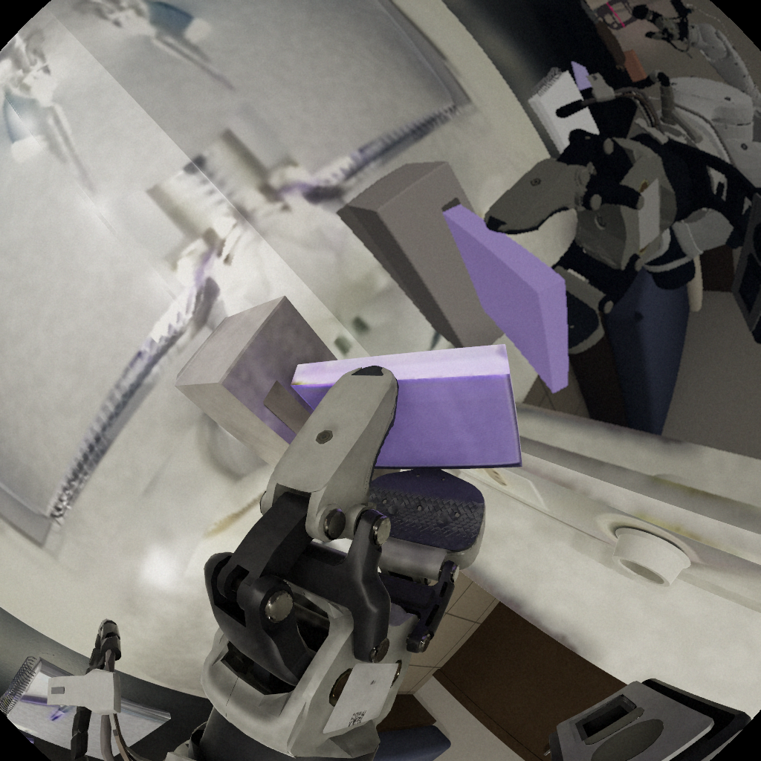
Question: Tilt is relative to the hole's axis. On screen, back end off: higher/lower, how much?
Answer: Higher, 5°

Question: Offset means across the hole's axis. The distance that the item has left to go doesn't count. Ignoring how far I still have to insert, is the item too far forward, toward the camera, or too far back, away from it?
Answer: It's too far back.

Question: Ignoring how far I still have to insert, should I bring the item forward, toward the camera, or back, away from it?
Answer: I should bring it forward.

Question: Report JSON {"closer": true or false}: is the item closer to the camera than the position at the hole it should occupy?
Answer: {"closer": false}

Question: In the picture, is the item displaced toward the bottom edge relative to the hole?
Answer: No

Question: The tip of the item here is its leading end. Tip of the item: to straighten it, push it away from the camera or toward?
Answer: Away

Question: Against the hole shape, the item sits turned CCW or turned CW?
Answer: CCW

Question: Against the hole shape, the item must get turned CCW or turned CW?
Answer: CW

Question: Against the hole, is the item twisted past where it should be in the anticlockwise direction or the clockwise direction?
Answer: anticlockwise
